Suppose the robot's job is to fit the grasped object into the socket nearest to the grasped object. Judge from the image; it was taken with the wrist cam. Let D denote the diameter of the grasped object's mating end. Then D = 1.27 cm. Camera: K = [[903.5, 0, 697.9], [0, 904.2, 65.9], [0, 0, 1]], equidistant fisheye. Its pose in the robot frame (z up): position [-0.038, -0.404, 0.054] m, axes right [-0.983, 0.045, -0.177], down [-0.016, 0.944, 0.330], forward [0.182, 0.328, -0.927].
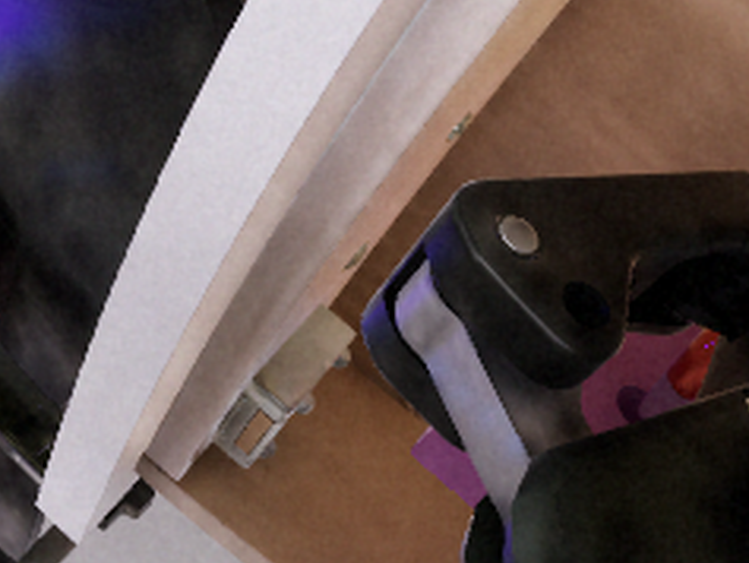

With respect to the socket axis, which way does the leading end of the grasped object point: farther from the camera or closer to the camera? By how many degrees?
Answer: 0 degrees

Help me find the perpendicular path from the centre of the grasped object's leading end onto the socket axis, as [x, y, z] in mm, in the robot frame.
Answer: [0.3, -0.3, -3.7]

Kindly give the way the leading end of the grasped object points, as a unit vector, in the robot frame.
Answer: [0.68, 0.73, 0.01]

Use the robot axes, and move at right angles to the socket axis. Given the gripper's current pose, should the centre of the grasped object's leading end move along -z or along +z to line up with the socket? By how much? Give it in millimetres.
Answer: 4 mm -z
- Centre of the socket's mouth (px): (639, 408)
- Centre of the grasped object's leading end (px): (644, 414)
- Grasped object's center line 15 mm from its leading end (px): (683, 382)
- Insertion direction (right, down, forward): [-0.64, 0.68, 0.36]
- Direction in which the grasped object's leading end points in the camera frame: [-0.64, 0.68, 0.36]
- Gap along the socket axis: 3 mm
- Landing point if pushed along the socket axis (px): (637, 419)
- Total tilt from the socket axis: 0 degrees
